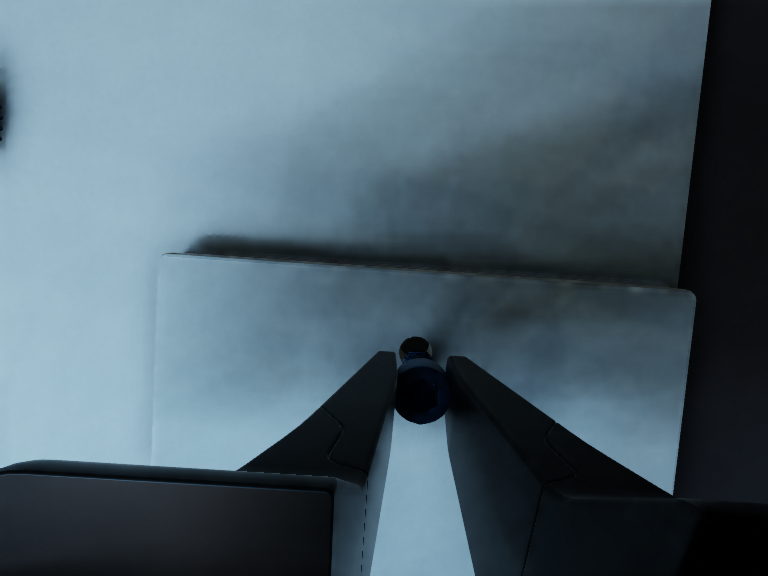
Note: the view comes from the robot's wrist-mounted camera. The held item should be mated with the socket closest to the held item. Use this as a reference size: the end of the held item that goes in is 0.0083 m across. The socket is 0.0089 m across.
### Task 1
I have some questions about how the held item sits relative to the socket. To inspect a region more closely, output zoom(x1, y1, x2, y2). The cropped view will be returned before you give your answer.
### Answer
zoom(370, 310, 470, 410)
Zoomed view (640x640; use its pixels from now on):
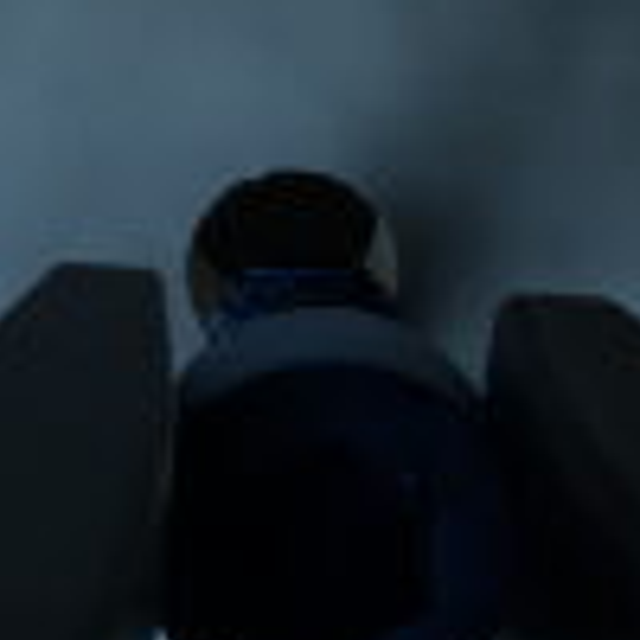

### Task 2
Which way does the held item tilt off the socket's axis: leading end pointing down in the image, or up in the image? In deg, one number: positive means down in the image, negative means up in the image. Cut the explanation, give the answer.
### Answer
-1

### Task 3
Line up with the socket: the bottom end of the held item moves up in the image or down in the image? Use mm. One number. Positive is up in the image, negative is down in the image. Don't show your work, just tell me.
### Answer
2.5

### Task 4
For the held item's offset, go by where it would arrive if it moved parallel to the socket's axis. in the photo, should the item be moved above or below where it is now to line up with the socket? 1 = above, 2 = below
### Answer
1

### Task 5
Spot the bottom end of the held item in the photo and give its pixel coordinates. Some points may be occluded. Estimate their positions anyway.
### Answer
[305, 342]

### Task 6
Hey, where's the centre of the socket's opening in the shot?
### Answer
[292, 272]

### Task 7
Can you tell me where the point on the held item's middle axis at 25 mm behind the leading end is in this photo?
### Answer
[327, 519]

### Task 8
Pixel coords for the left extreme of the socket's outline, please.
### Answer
[188, 272]

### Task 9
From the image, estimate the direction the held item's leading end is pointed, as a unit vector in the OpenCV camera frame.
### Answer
[0.04, -0.08, 1.00]

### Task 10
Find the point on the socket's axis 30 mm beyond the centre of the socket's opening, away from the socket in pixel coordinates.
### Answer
[315, 460]

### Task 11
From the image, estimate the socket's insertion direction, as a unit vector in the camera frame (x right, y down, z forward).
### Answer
[0.04, -0.07, 1.00]

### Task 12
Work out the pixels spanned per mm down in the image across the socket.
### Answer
22.6

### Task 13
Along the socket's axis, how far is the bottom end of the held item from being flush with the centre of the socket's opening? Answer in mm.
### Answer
Can't tell exactly when looking along the axis: probably 0 to 10 mm. A side view would help.

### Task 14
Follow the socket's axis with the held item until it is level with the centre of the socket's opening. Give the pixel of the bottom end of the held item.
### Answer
[303, 329]
